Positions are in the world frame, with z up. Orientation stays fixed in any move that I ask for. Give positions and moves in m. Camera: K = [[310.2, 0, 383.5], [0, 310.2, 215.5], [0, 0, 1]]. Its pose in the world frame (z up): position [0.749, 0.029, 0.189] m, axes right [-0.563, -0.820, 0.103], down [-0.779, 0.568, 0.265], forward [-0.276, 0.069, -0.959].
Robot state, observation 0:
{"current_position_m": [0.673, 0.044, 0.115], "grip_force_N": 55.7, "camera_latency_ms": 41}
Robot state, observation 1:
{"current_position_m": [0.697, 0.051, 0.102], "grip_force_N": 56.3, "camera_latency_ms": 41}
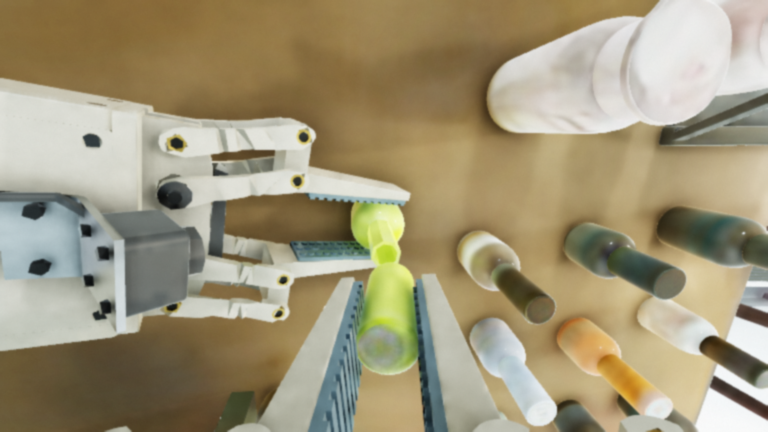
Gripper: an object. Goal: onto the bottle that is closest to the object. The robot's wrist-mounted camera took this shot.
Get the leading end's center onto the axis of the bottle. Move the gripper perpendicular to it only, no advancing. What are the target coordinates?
[0.700, 0.049, 0.102]
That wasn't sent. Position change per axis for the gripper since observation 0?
[0.024, 0.007, -0.013]
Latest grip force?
56.3 N
